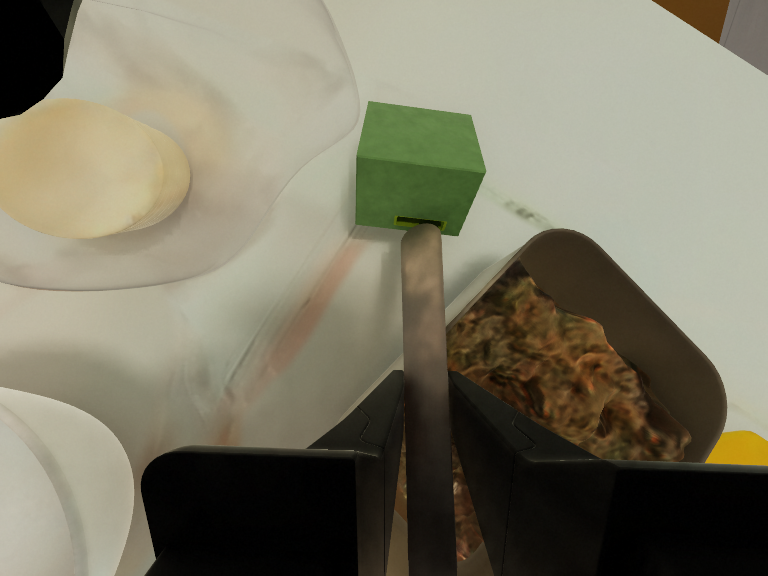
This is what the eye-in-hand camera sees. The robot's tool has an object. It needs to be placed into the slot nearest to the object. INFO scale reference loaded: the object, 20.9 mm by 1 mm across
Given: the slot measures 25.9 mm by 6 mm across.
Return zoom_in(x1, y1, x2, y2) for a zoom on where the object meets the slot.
zoom_in(280, 180, 510, 410)
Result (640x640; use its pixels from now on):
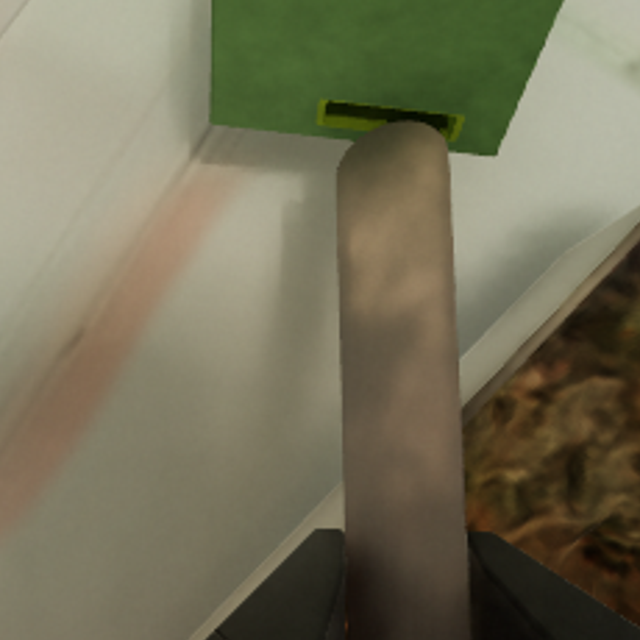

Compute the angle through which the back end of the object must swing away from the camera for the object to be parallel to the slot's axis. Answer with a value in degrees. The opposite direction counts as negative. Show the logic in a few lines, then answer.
If it were straight, the object would be seen about 42° from end-on
It's seen about 44° from end-on
Its back end leans 44 - 42 = 2° further from the camera, so its leading end points nearer to the camera
Answer: -2

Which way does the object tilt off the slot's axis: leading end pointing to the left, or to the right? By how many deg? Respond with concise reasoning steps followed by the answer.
Leading end at [389, 124]
50 mm back along its center line: [397, 355]
If it were straight, that would be at [394, 350]
The difference has a component of 2.9 px to the right
At about 6.66 px/mm, that's 2.9 / 6.66 = 0.4 mm
Its back end leans asin(0.4 / 50) = 0° that way
Answer: 0°

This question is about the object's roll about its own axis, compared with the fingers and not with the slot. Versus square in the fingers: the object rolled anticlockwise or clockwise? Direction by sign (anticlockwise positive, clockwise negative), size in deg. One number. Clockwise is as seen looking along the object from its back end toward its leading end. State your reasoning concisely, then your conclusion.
Across its leading end, its midline runs from [362, 131] to [417, 117]
Square in the fingers, that would run from [361, 124] to [418, 124]
So it's rolled about 20° anticlockwise
Answer: 20

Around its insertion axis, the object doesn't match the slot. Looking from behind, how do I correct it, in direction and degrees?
Clockwise by 28°

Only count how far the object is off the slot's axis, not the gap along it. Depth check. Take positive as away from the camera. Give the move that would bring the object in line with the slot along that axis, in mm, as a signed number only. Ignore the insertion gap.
+3.7

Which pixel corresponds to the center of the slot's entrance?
[389, 120]

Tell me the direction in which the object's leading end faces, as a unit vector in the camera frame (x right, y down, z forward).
[0.05, -0.83, 0.55]

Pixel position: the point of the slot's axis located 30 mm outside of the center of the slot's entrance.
[392, 237]

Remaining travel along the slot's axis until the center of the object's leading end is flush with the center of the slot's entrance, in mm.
5.4 mm

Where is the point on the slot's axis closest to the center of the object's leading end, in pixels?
[389, 139]

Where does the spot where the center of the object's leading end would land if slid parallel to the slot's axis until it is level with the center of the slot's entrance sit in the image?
[389, 105]
